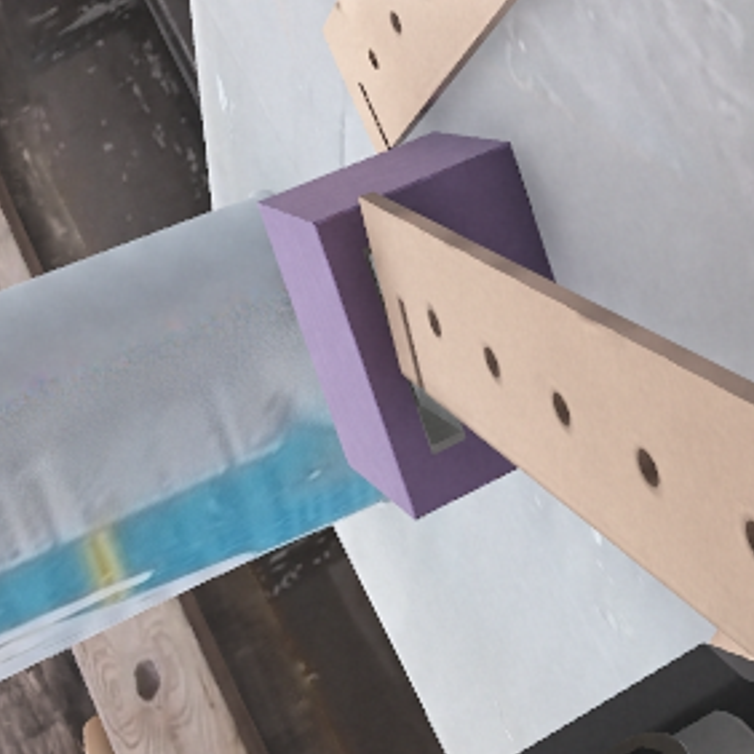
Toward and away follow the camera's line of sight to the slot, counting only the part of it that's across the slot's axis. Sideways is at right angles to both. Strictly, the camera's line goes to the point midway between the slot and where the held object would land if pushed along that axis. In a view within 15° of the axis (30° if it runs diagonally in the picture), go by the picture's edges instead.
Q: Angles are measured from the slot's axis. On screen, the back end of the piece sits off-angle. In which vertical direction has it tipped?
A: Down

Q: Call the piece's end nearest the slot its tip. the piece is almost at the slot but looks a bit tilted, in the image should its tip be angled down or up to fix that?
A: its tip should be angled down.

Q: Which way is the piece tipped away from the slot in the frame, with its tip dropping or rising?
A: rising

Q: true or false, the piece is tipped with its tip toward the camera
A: true

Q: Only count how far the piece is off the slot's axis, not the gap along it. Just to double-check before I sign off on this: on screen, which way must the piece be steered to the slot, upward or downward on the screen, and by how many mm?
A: Downward, 7.8 mm

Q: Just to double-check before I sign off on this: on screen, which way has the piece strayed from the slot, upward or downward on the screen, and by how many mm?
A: Upward, 7.8 mm

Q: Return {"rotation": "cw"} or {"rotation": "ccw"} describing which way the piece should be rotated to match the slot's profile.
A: {"rotation": "ccw"}

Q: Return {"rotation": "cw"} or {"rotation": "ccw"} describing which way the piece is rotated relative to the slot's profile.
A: {"rotation": "cw"}

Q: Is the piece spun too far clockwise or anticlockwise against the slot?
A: clockwise

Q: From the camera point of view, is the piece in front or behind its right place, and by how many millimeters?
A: In front, 10.4 mm

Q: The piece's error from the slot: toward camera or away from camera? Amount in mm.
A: Toward camera, 10.4 mm.
